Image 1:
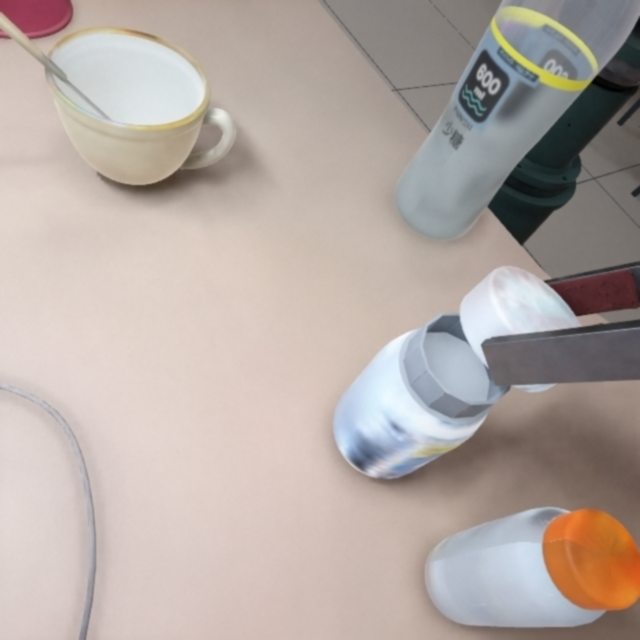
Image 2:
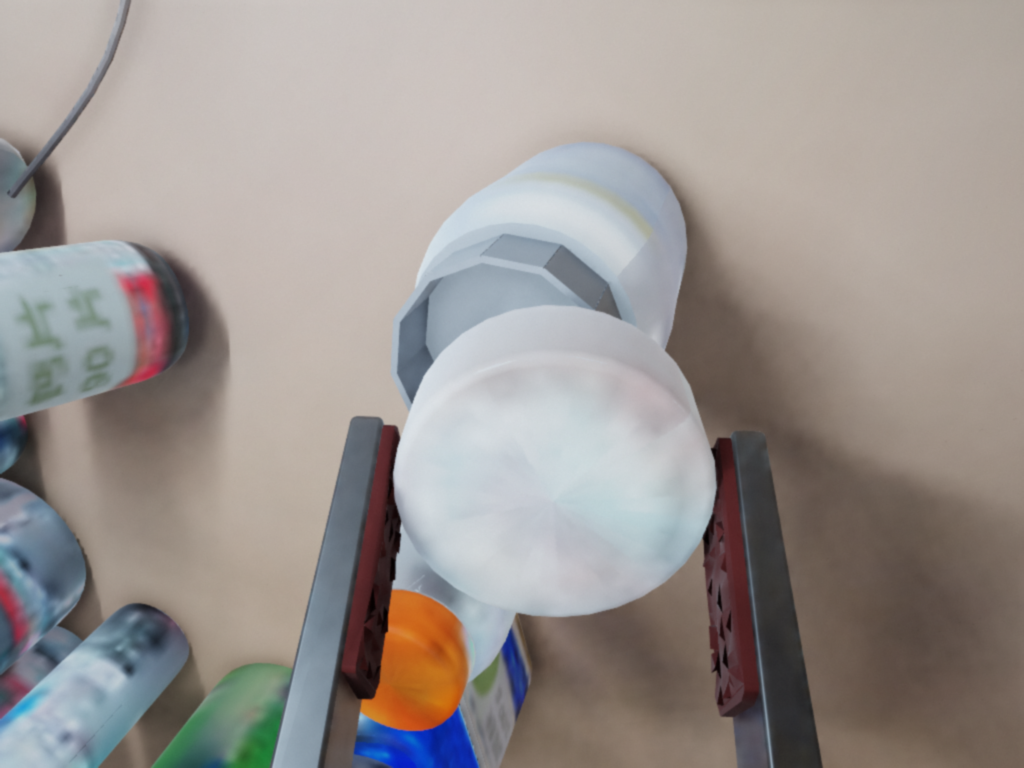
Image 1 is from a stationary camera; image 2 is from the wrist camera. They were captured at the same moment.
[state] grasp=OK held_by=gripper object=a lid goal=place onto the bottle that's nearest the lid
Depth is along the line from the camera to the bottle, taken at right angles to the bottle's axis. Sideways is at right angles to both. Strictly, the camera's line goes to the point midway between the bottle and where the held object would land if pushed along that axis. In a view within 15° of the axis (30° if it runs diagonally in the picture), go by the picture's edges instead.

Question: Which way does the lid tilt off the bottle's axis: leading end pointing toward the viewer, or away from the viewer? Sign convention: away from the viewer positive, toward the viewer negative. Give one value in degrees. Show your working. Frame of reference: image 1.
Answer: If it were straight, the lid would be seen about 47° from end-on
It's seen about 60° from end-on
Its back end leans 60 - 47 = 13° away from the viewer, so its leading end points toward the viewer
=> -13
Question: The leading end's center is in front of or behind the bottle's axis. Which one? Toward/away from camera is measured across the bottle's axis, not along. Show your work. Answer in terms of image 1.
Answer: Image 1: leading end at (506, 340), bottle at (467, 356)
Image 2: leading end at (553, 434), bottle at (498, 371)
Let g be the gap along the axis, d the offset away from image 1's camera, and s the offset downward in image 1
s ≈ 4.9 mm
In image 1 it looks 17.1 mm out along the axis: 0.68 g + 0.73 d - 0.01 s = 17.1
In image 2 it looks 14.7 mm across the axis (right is positive): 0.91 d + 0.41 s = 14.7
Solving: g = 10.2 mm, d = 13.9 mm
=> behind
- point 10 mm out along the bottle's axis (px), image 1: (480, 346)
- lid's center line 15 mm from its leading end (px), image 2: (553, 483)
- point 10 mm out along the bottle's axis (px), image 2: (483, 393)
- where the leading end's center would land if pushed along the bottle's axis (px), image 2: (564, 410)
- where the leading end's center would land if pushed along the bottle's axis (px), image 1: (492, 350)
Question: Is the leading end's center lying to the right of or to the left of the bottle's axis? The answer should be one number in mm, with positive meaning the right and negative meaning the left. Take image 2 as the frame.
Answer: 14.8
